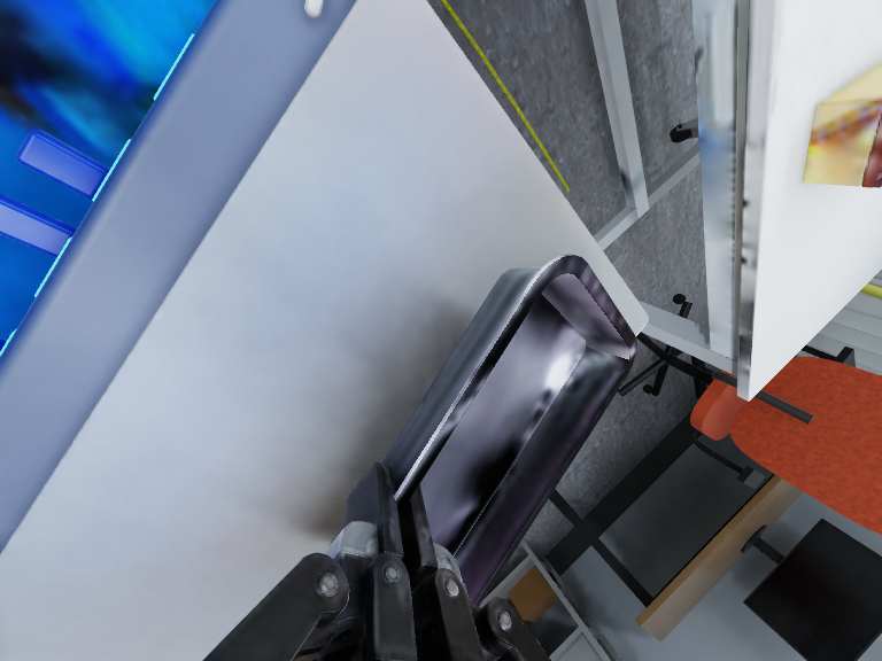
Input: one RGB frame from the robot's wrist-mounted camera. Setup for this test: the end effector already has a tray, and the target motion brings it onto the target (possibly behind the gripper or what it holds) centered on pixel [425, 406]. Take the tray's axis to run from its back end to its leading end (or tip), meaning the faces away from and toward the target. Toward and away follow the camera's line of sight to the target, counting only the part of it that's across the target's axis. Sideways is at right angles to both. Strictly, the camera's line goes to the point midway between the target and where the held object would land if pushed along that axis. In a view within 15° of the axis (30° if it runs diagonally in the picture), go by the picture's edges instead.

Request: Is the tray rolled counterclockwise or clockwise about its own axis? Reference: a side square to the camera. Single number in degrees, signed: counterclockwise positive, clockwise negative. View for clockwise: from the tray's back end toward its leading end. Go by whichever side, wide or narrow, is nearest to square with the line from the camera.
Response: 24
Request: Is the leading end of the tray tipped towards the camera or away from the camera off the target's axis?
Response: towards
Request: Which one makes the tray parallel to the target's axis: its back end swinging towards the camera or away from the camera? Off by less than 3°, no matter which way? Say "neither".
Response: towards
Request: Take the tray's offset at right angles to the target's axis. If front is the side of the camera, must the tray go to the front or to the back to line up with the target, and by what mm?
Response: To the front, 13.4 mm.
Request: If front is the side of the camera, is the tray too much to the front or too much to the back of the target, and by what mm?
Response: Too much to the back, 13.4 mm.
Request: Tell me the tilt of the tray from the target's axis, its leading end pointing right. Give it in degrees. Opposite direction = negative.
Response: -8
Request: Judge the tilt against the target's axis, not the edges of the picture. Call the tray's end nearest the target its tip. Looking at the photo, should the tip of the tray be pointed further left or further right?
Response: It should be pointed further right.
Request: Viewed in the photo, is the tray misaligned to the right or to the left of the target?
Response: Left
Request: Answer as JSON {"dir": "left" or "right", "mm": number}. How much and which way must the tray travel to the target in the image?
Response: {"dir": "right", "mm": 14.7}
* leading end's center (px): x=442, y=482
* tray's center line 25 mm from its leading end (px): x=474, y=519
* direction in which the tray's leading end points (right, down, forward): [-0.58, -0.38, 0.72]
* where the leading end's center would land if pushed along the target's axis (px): x=413, y=434
